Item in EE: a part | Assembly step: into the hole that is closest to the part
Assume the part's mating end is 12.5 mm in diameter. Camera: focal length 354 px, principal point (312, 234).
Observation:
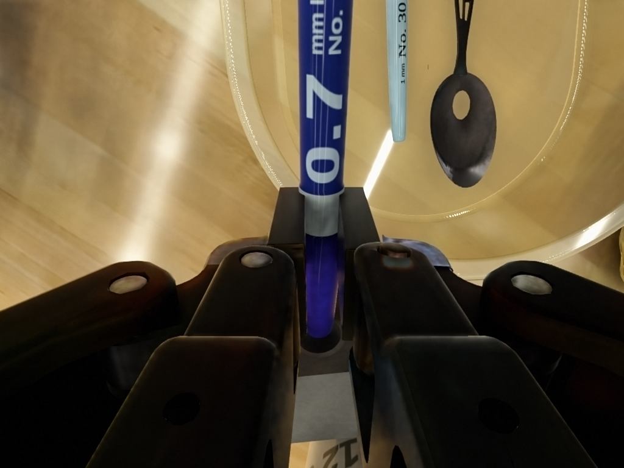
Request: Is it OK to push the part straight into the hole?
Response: No. Swing the part's tail end 4° to the left, pivoting on its leading end. Then push it straight in.
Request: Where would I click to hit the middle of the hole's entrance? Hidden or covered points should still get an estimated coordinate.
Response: (318, 334)
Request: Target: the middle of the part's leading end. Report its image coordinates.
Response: (318, 326)
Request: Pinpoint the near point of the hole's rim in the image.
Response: (320, 353)
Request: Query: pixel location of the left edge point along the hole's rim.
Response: (296, 336)
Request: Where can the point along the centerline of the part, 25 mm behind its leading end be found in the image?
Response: (319, 274)
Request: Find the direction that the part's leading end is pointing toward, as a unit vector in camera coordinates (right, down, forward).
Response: [0.00, 0.81, 0.58]
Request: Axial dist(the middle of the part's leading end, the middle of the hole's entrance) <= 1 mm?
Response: No
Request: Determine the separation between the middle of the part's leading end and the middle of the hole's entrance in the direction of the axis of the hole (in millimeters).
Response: 3
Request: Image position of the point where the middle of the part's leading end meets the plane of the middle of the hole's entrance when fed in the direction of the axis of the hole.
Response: (319, 332)
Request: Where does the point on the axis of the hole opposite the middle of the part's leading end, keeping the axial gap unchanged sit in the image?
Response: (318, 328)
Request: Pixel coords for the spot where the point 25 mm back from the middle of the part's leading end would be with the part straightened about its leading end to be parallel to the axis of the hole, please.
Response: (314, 274)
